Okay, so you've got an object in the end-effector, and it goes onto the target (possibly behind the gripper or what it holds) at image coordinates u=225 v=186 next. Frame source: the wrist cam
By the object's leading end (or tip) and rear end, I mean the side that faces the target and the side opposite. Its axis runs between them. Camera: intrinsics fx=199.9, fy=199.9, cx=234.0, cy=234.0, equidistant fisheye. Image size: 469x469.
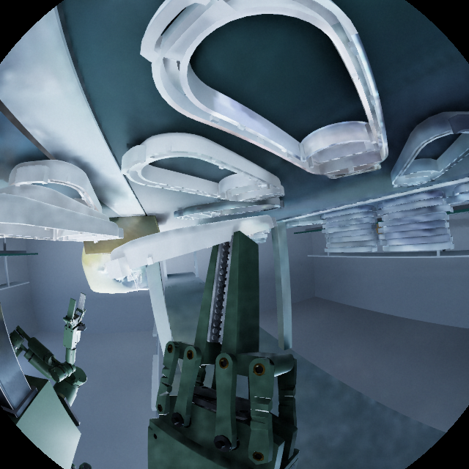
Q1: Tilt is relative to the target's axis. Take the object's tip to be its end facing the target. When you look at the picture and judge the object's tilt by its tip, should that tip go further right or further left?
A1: The tip should go further right.
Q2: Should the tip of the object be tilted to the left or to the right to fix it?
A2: The tip should be tilted to the right.
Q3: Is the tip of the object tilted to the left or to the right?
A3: The tip is tilted to the left.
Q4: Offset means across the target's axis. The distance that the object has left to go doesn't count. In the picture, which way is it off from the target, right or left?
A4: left
